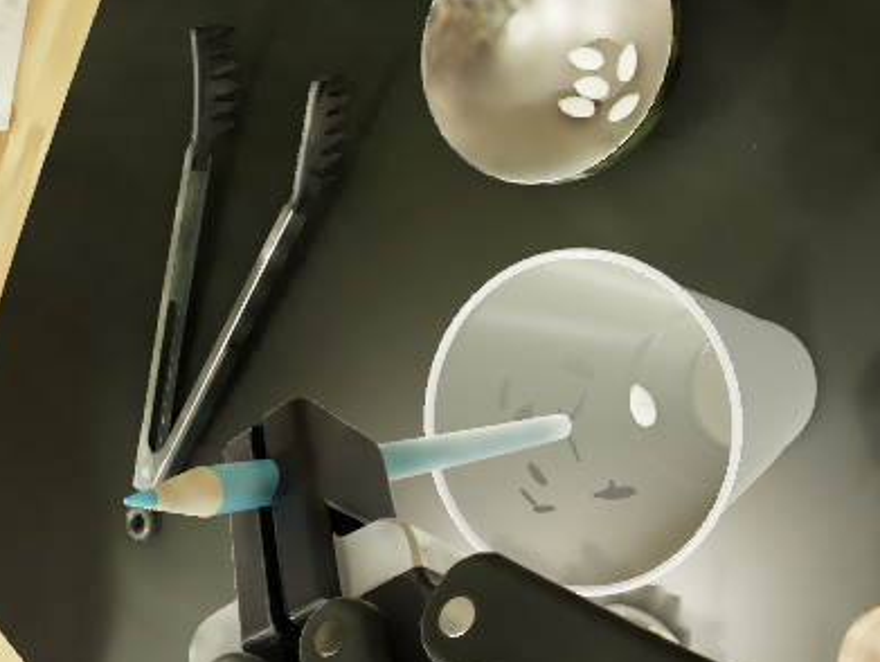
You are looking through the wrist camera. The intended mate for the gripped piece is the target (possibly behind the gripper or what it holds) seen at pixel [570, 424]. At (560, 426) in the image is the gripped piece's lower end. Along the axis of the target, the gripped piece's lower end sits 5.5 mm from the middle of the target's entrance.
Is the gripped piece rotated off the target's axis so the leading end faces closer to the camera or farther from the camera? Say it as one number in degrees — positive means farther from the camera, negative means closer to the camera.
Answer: 10.5

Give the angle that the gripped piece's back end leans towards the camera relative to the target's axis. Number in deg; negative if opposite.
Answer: 10.5

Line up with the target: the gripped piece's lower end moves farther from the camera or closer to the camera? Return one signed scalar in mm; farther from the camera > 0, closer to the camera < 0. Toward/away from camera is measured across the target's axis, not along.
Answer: -0.1

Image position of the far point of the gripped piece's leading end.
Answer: (548, 428)

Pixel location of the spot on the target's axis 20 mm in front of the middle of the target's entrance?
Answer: (534, 430)

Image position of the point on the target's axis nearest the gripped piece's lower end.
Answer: (560, 426)

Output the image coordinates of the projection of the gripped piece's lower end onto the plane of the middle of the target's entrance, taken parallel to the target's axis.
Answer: (569, 424)

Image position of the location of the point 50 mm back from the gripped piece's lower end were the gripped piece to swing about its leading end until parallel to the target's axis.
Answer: (458, 443)

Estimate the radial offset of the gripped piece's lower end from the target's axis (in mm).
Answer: 0.1 mm
